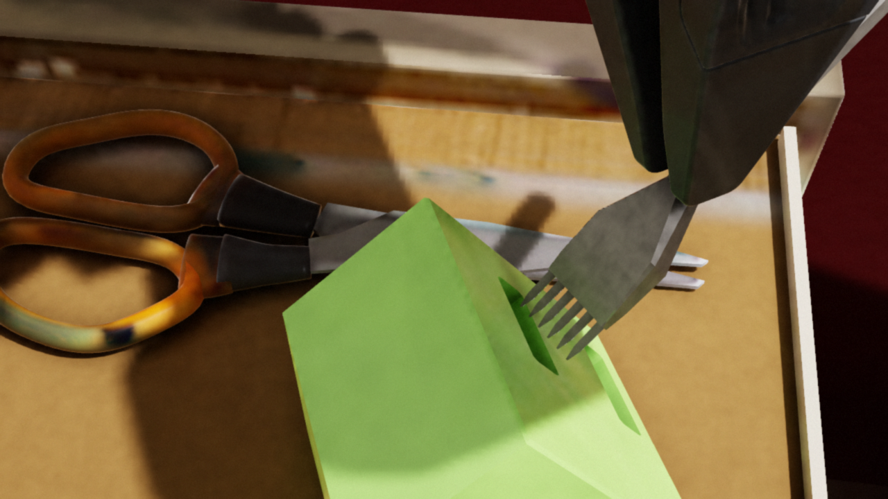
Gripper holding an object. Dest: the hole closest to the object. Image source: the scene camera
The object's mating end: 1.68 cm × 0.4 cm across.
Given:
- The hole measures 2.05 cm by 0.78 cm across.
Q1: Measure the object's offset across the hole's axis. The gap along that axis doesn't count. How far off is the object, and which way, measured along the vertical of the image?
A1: 2.6 mm toward the bottom
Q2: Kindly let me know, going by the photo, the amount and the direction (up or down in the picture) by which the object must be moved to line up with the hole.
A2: Up, 2.6 mm
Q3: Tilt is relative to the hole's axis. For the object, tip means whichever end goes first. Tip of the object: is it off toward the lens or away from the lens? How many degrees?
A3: Toward the lens, 8°
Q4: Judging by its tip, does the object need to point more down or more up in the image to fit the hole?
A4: up
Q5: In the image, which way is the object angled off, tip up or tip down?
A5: Tip down
